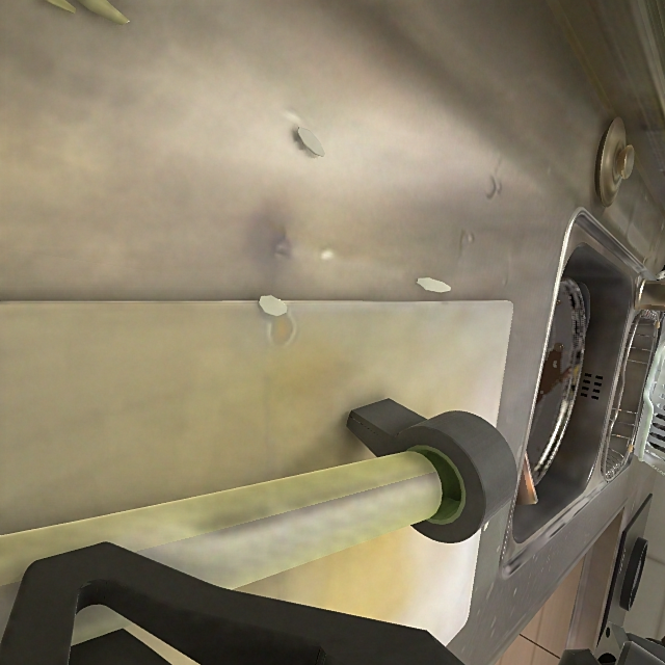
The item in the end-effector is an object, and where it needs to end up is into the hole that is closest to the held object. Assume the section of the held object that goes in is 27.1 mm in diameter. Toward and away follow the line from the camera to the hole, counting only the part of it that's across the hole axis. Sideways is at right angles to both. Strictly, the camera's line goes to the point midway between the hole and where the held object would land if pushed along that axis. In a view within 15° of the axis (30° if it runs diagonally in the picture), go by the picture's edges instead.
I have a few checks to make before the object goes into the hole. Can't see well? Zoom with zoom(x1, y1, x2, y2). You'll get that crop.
zoom(250, 360, 520, 630)
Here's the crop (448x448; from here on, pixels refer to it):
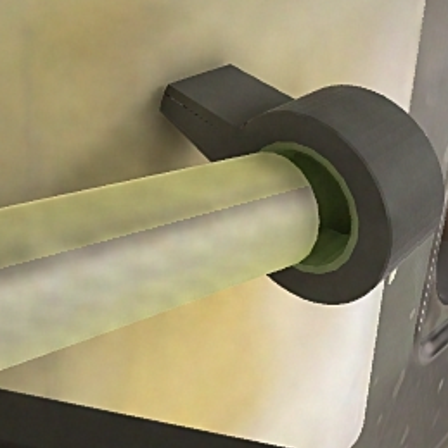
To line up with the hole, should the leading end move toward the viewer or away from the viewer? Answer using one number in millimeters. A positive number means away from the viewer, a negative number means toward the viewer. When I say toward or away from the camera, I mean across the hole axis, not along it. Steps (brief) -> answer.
Leading end at (274, 207), hole at (298, 207)
Gap along the axis ≈ 2.6 mm
Pushed straight in, it lands at (280, 204)
Its miss has a component of 13.5 px away from the viewer
Scale that way ≈ 3.08 px/mm
Offset = 13.5 / 3.08 = 4.4 mm
Answer: -4.4
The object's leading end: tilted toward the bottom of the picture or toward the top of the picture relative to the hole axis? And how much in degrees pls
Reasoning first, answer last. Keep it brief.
Leading end at (274, 207)
50 mm back along its center line: (119, 246)
If it were straight, that would be at (130, 293)
The difference has a component of 46.5 px toward the top of the picture
At about 5.34 px/mm, that's 46.5 / 5.34 = 8.7 mm
Its rear end leans asin(8.7 / 50) = 10° that way, so its leading end points toward the bottom of the picture
Answer: 10° down
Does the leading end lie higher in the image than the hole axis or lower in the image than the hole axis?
Higher
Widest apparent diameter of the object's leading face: 116 px
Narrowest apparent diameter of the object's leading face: 83 px
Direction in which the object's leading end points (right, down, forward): [0.75, 0.08, 0.66]
